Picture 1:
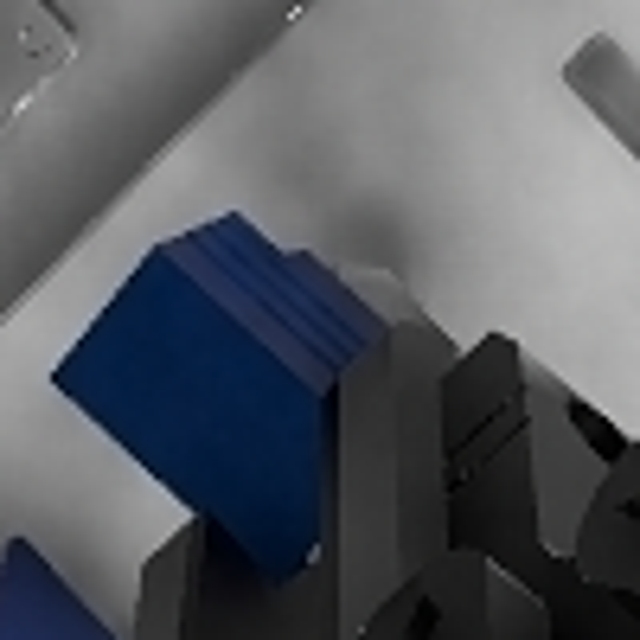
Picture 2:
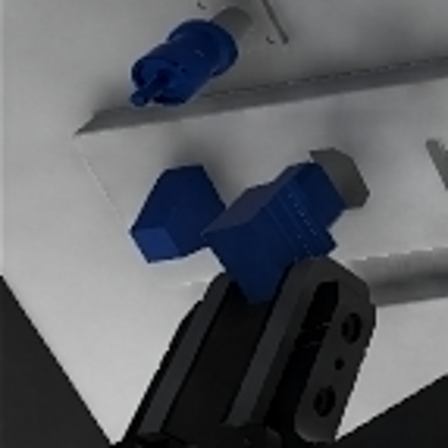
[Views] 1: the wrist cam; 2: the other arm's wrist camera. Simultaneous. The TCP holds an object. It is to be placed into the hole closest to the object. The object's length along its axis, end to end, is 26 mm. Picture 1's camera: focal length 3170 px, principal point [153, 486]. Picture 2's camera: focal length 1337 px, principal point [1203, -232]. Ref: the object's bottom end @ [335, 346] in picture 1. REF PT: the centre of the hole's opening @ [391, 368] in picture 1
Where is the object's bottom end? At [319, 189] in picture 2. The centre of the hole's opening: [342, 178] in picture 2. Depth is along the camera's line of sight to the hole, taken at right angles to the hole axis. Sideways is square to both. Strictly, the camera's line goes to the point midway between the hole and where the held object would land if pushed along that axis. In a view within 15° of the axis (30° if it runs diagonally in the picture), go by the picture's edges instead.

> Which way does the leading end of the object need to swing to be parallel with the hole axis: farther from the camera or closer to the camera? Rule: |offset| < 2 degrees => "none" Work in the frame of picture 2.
none
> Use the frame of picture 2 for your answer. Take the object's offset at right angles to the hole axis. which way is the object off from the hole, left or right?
left
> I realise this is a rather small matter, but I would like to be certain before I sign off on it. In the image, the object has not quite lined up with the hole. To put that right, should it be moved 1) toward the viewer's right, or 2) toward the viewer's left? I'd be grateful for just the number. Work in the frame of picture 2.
1
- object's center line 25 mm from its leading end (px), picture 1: [220, 416]
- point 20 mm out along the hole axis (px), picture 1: [308, 426]
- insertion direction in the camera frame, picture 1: [0.36, -0.24, 0.90]
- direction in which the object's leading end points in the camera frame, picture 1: [0.36, -0.22, 0.91]
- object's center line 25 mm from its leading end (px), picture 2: [251, 261]
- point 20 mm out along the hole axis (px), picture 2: [290, 234]
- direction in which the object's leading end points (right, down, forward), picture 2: [0.00, -0.36, 0.93]
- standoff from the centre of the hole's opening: 8.3 mm
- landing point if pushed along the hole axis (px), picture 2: [340, 166]
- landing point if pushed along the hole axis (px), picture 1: [369, 325]
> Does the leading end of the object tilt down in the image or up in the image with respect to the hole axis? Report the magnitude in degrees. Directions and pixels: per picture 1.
down, 1 degree
